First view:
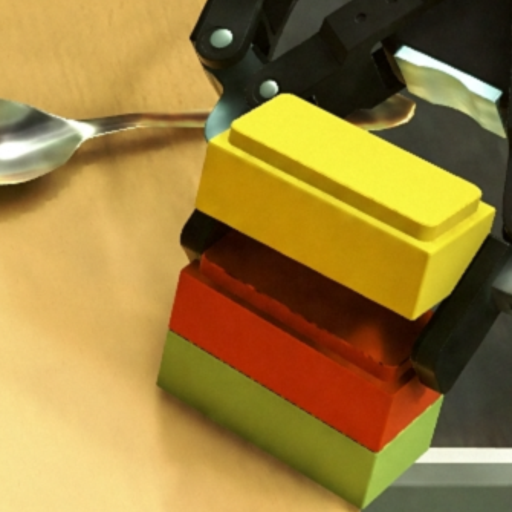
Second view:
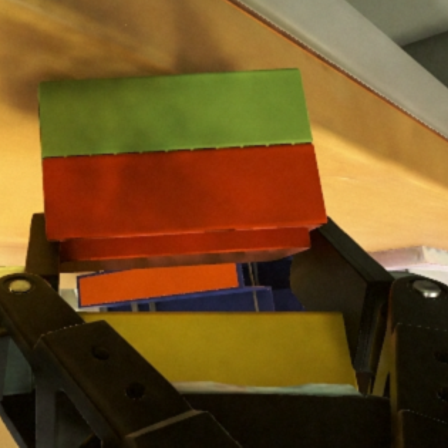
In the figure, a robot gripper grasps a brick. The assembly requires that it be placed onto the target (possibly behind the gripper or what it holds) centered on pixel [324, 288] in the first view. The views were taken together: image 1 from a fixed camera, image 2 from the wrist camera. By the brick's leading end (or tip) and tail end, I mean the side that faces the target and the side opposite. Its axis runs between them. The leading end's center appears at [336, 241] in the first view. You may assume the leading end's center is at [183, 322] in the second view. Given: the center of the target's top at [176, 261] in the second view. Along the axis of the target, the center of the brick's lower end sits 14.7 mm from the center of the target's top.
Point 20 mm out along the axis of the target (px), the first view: [340, 225]
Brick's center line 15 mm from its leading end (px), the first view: [349, 188]
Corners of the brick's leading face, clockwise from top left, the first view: [192, 207], [263, 165], [479, 275], [412, 322]
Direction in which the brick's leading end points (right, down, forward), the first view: [-0.21, 0.83, 0.52]
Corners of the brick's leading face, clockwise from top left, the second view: [51, 311], [345, 311], [292, 331], [50, 331]
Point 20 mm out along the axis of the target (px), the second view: [186, 345]
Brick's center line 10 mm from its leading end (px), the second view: [187, 366]
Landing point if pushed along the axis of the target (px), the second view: [176, 261]
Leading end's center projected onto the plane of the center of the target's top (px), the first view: [324, 287]

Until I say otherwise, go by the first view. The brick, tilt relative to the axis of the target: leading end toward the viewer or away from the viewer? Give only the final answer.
Toward

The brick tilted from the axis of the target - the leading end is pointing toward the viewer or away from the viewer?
Toward
